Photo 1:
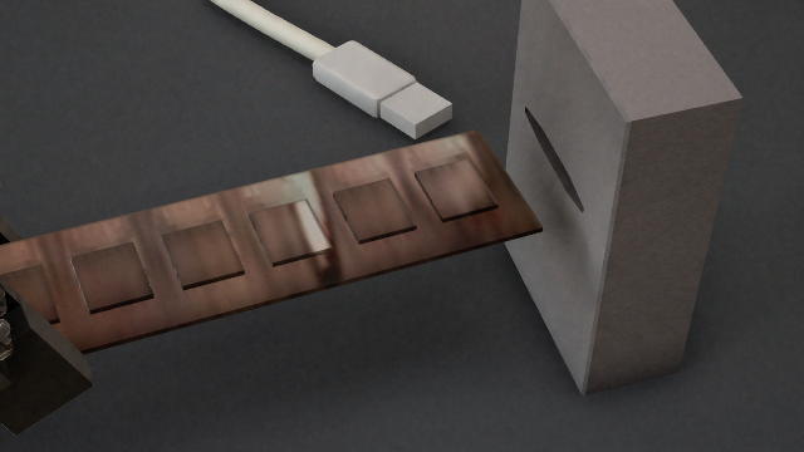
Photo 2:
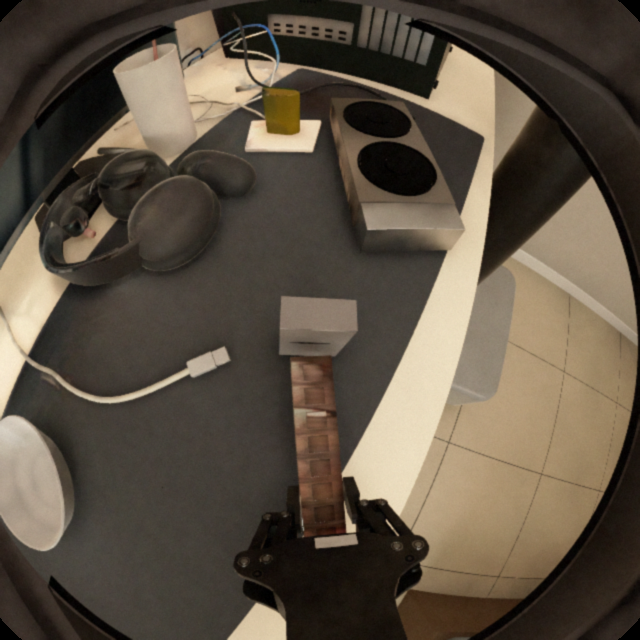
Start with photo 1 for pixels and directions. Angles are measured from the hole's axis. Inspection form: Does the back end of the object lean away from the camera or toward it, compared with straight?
The back end leans 4° toward the camera.

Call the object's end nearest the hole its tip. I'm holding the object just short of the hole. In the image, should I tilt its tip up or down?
Down

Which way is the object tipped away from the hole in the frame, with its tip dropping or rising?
rising

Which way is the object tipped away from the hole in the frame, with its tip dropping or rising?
rising

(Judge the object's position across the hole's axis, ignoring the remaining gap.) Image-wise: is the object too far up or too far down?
Too far down

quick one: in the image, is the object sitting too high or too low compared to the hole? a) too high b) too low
b

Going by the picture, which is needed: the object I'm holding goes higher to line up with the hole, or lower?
higher

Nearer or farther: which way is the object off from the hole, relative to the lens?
Farther
